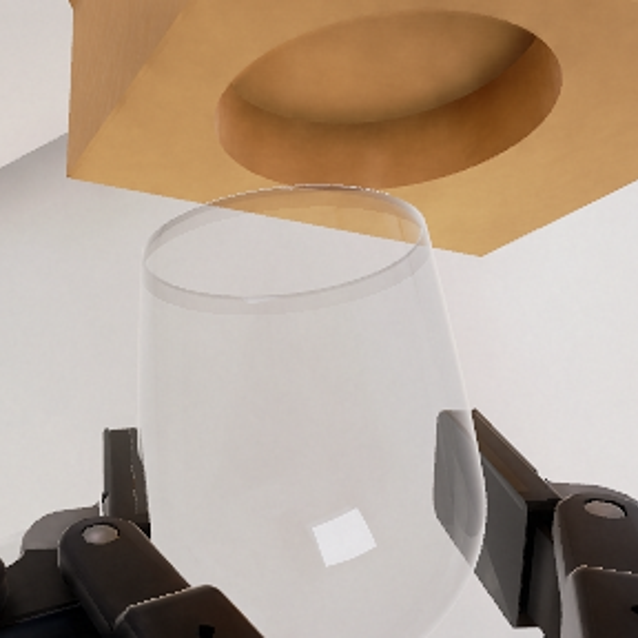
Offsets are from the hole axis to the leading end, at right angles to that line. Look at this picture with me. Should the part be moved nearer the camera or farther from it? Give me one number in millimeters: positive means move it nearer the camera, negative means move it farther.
+18.3 mm

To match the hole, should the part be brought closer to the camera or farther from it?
Closer

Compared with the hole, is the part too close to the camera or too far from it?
Too far

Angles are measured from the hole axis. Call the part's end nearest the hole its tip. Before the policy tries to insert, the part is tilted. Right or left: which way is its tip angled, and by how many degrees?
Left, 3 degrees

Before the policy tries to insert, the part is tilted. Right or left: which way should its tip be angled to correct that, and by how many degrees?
Right, 3 degrees

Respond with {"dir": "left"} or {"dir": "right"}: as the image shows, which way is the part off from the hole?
{"dir": "left"}

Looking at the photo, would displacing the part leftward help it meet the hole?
No
